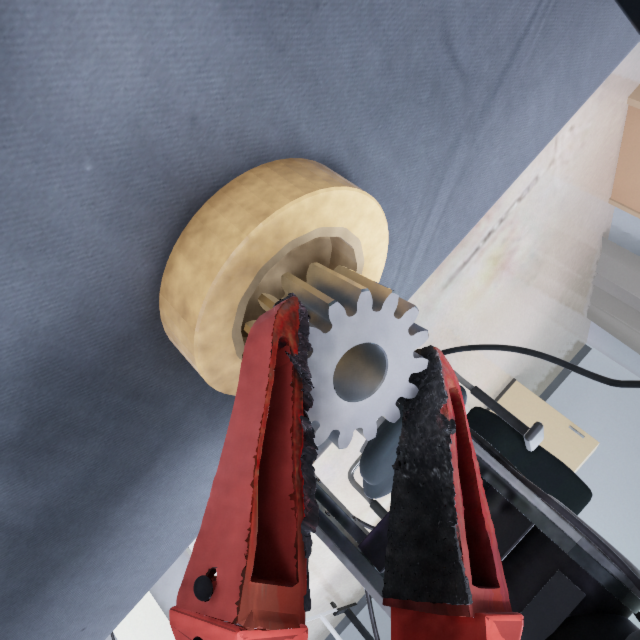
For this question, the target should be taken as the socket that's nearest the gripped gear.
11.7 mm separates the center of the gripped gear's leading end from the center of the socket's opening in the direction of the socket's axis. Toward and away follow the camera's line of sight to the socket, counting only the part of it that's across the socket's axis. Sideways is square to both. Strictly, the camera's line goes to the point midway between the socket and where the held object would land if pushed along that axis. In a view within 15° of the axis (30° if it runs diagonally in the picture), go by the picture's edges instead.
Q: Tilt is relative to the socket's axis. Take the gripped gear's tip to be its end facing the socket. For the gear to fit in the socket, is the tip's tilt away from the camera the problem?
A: Yes
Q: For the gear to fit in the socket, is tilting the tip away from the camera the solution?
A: No
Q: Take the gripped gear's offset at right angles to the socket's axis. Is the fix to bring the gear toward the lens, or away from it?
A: Away from the lens, 2.5 mm.
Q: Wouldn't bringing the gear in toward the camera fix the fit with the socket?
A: No
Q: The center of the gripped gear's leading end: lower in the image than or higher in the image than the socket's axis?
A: lower
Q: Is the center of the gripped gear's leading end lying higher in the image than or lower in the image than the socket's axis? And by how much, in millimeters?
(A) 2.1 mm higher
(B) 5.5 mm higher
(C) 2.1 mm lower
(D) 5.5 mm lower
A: D
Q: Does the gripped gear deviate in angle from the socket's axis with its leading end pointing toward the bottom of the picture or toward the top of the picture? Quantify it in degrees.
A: 3° down
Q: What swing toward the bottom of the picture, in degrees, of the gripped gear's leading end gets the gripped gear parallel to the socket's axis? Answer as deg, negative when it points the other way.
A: -3
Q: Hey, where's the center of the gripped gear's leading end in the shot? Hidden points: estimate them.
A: x=312, y=335
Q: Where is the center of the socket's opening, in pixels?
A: x=302, y=301
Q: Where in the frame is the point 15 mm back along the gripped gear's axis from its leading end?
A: x=339, y=356
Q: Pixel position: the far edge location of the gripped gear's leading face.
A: x=356, y=371
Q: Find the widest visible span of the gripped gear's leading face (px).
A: 151
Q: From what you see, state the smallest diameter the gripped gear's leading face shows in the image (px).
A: 123
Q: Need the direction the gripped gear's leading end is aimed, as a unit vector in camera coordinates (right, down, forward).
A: [-0.48, -0.33, 0.81]
